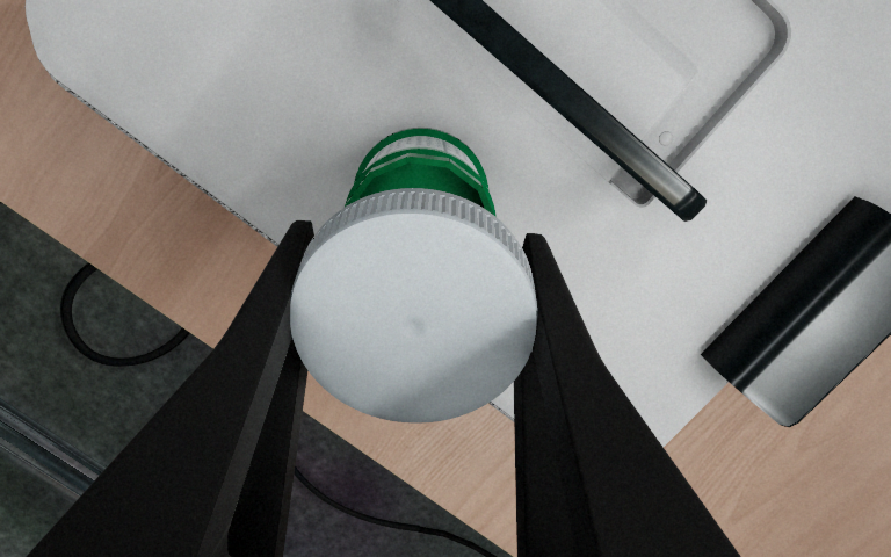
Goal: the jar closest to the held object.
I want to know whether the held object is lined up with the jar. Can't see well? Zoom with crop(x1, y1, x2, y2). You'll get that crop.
crop(230, 90, 610, 470)
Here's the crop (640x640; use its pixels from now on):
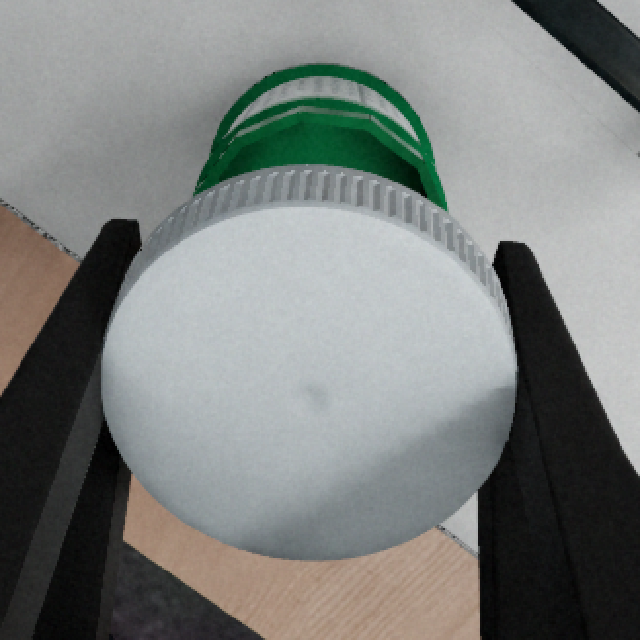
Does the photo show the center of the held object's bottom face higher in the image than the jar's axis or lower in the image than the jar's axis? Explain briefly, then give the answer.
Leading end at [312, 351], jar at [319, 244]
Gap along the axis ≈ 38.4 mm
Pushed straight on, it lands at [317, 260]
Its miss has a component of 16.4 px down in the image
Scale that way ≈ 7.31 px/mm
Offset = 16.4 / 7.31 = 2.2 mm
=> Lower
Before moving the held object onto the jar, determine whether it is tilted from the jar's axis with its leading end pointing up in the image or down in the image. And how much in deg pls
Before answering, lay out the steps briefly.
Leading end at [312, 351]
10 mm back along its center line: [308, 404]
If it were straight, that would be at [311, 384]
The difference has a component of 20.0 px down in the image
At about 9.85 px/mm, that's 20.0 / 9.85 = 2.0 mm
Its back end leans asin(2.0 / 10) = 12° that way, so its leading end points up in the image
=> Up, 12°
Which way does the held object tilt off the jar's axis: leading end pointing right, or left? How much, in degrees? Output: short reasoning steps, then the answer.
Leading end at [312, 351]
10 mm back along its center line: [308, 404]
If it were straight, that would be at [311, 384]
The difference has a component of 3.4 px left
At about 10.46 px/mm, that's 3.4 / 10.46 = 0.3 mm
Its back end leans asin(0.3 / 10) = 2° that way, so its leading end points right
=> Right, 2°
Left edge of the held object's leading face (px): [114, 349]
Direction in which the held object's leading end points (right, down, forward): [0.01, -0.48, 0.88]
